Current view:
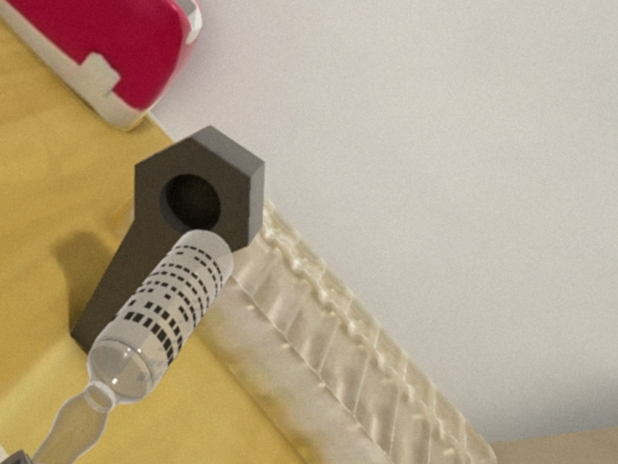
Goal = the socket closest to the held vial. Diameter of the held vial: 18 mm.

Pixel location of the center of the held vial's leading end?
[207, 254]
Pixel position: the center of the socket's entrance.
[189, 205]
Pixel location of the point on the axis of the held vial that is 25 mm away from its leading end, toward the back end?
[170, 303]
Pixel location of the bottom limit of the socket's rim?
[189, 236]
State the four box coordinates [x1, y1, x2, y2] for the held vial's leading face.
[180, 227, 235, 279]
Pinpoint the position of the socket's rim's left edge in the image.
[159, 201]
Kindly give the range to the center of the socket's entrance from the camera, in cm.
21.7 cm
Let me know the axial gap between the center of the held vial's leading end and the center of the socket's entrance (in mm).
7.9
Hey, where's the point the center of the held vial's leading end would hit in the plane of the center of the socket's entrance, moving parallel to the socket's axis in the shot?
[214, 245]
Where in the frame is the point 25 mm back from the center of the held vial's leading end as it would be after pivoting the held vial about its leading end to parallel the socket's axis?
[180, 286]
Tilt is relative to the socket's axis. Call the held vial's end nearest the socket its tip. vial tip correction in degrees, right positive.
-7
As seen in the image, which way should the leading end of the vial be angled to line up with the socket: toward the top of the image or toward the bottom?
bottom
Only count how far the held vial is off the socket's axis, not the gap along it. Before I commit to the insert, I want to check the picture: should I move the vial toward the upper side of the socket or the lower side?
Move it toward the upper side in the picture.
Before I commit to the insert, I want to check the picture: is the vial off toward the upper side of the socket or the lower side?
It's off toward the lower side in the picture.
